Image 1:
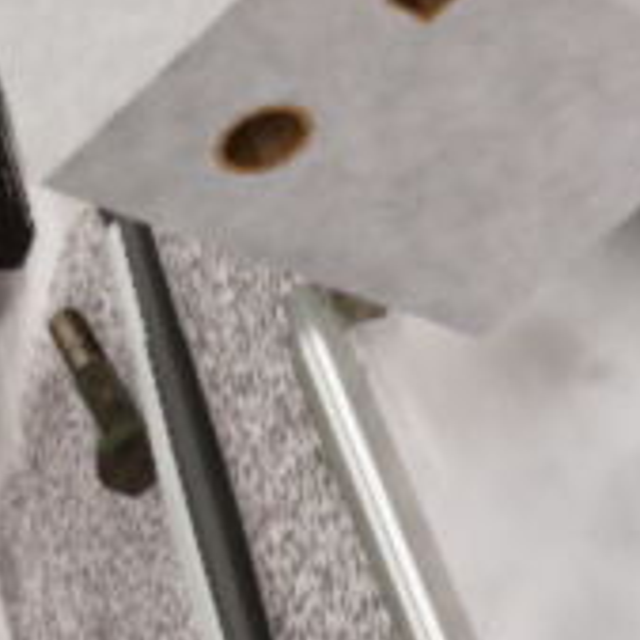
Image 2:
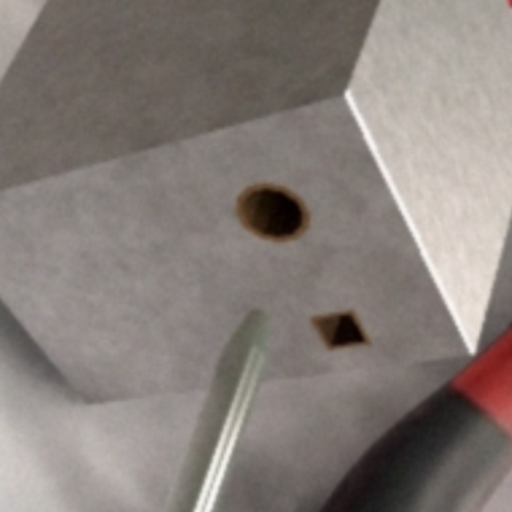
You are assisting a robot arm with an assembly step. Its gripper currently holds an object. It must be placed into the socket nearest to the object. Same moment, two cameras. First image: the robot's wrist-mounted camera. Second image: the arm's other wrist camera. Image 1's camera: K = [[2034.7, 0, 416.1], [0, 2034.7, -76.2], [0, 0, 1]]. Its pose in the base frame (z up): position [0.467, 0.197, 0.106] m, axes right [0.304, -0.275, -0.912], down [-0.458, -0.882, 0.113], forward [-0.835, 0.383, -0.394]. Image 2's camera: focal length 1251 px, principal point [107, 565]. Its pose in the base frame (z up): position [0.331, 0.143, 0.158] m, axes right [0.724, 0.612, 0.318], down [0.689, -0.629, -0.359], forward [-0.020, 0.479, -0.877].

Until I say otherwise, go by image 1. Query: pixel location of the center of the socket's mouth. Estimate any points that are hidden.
[264, 139]

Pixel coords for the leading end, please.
[298, 297]

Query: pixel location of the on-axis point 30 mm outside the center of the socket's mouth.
[392, 442]

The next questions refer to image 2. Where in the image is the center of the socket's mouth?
[272, 213]

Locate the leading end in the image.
[258, 316]

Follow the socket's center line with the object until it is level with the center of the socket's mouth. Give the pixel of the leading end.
[300, 204]

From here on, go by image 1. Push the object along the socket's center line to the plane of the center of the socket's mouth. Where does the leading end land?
[229, 129]

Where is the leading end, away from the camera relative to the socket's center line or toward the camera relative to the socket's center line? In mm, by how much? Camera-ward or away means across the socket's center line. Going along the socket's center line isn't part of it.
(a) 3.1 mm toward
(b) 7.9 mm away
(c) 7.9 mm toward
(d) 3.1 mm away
a

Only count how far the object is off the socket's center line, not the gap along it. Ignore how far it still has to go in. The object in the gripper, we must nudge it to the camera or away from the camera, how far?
Away from the camera, 3.1 mm.
